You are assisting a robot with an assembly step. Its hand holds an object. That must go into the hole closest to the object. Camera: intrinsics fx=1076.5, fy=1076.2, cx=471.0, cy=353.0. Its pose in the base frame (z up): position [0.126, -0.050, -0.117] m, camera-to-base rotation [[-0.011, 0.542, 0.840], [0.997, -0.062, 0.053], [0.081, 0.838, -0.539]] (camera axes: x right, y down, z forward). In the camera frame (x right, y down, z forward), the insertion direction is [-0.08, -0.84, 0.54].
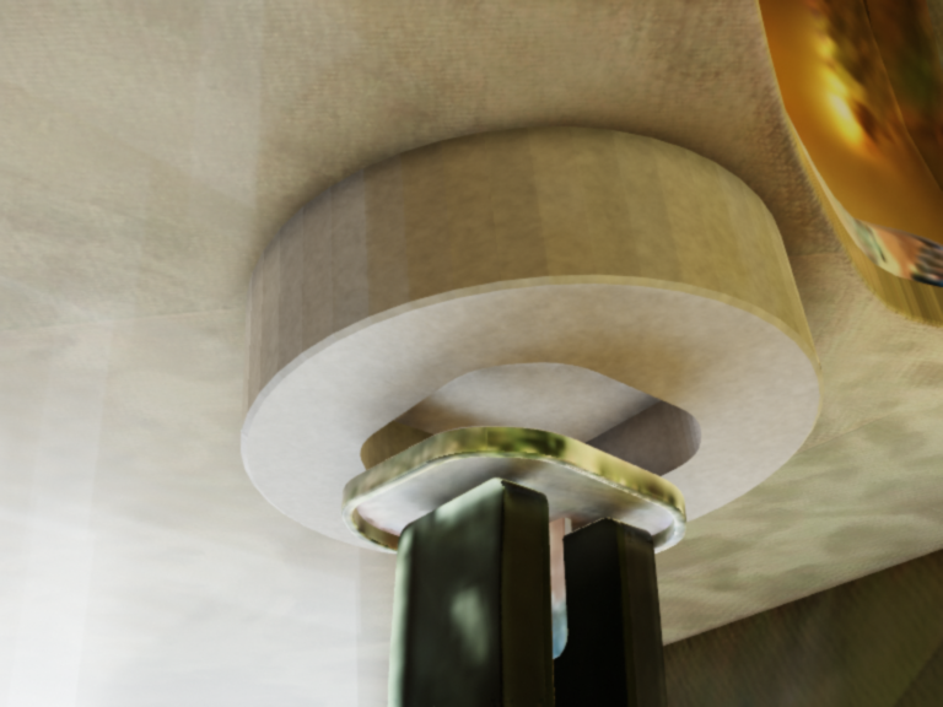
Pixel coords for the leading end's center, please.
[515, 501]
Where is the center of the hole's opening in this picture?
[533, 451]
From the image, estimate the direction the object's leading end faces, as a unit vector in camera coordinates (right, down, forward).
[0.01, -0.85, 0.52]
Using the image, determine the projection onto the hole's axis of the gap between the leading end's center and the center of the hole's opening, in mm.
8.9
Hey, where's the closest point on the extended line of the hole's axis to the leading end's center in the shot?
[540, 512]
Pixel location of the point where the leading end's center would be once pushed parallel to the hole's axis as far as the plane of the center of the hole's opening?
[508, 439]
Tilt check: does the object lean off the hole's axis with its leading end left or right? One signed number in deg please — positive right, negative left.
6
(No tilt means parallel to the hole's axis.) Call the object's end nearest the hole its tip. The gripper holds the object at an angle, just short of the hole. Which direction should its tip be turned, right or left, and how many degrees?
Left, 6 degrees
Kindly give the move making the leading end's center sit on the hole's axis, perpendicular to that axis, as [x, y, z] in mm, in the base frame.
[3.9, 3.6, 0.0]
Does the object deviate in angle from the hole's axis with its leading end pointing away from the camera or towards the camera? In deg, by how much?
1 degree towards
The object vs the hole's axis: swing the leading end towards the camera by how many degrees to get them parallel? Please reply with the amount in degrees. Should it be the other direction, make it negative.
-1
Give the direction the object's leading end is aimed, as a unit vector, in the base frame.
[-0.03, 0.09, -1.00]
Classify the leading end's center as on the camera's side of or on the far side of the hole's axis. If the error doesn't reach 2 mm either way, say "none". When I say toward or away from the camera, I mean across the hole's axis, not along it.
Camera's side
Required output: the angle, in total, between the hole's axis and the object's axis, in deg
6
